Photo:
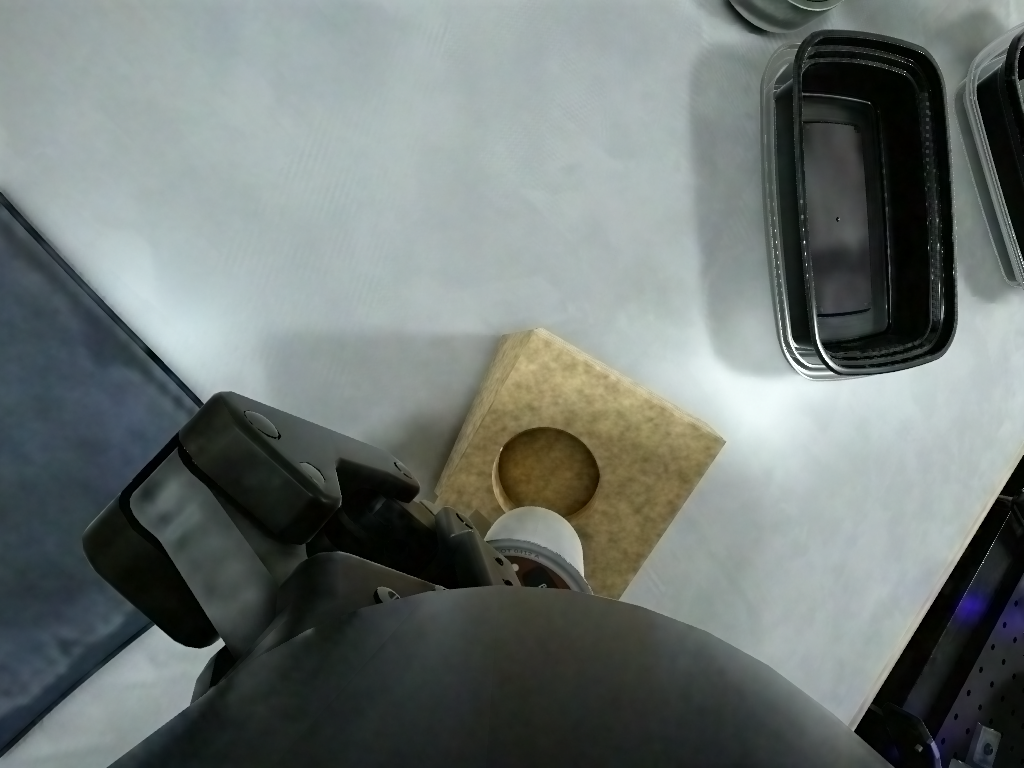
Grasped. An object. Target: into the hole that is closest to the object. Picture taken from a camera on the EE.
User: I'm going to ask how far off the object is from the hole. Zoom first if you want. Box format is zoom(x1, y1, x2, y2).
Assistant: zoom(350, 360, 690, 700)
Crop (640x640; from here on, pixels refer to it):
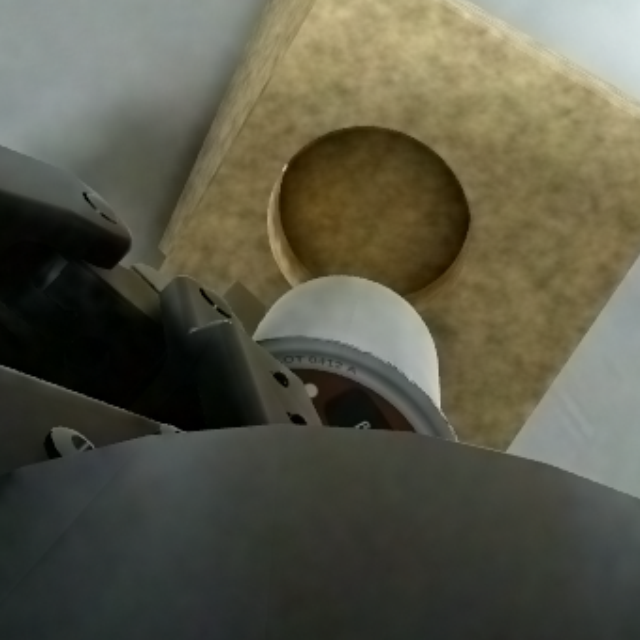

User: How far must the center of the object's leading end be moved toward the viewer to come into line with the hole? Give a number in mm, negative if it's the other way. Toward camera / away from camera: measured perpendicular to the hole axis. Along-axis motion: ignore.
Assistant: +21.8

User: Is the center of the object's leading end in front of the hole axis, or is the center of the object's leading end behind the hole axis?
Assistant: behind

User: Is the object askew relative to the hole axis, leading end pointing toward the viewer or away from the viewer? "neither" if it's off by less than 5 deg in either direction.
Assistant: neither

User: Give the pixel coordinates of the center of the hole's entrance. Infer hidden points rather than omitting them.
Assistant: (367, 226)

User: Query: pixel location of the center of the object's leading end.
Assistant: (345, 361)

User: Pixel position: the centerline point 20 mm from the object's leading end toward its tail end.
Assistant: (331, 411)

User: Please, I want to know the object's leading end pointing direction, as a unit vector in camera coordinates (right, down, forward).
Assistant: [0.17, -0.14, 0.97]

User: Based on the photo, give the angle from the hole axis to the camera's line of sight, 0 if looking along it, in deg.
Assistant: 18.6 deg

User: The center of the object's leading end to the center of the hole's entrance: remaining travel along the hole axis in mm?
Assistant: 20.1 mm

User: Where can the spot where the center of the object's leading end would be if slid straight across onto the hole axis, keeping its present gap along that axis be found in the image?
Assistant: (358, 257)

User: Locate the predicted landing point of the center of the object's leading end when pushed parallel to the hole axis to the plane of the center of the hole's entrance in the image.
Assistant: (356, 321)

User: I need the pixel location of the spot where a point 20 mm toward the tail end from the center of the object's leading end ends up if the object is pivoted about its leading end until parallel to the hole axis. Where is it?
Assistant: (333, 410)
